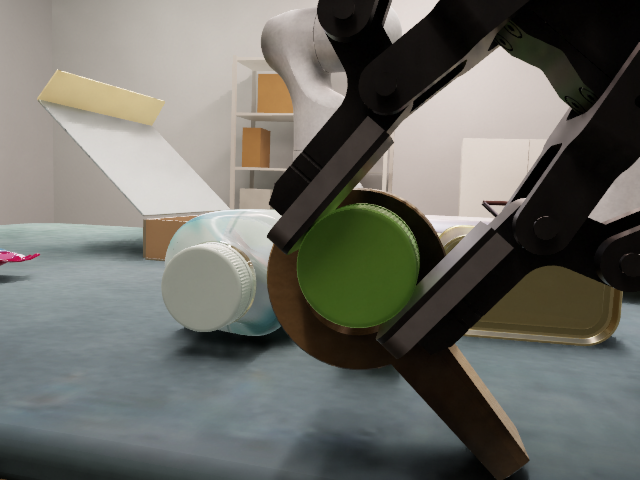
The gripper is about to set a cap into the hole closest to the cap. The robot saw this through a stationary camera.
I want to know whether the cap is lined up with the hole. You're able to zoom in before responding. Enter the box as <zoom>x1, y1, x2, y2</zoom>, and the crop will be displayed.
<zoom>200, 60, 480, 340</zoom>
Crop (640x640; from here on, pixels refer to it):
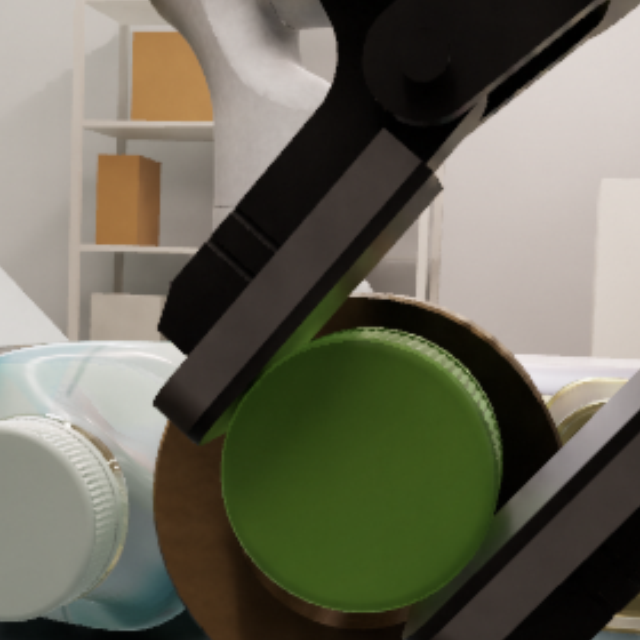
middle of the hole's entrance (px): (355, 504)
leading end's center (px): (370, 457)
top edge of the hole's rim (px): (356, 377)
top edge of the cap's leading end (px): (371, 327)
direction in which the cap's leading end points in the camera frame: [0.17, -0.10, 0.98]
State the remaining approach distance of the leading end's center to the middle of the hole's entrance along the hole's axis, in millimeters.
Unclear when looking along the axis: roughly 0 to 8 mm. A side view would settle it.
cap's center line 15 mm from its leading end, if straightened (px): (356, 474)
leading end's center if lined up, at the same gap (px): (350, 512)
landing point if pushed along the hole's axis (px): (375, 451)
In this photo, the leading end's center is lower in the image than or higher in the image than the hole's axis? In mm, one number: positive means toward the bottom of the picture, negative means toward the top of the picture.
-6.6
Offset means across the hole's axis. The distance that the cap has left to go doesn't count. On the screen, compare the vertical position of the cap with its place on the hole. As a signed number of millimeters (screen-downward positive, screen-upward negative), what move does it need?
+6.6 mm
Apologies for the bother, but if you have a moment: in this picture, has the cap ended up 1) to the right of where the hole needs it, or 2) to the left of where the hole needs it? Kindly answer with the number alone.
1
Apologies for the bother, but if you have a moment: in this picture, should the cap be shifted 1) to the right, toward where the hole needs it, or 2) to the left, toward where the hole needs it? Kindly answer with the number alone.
2
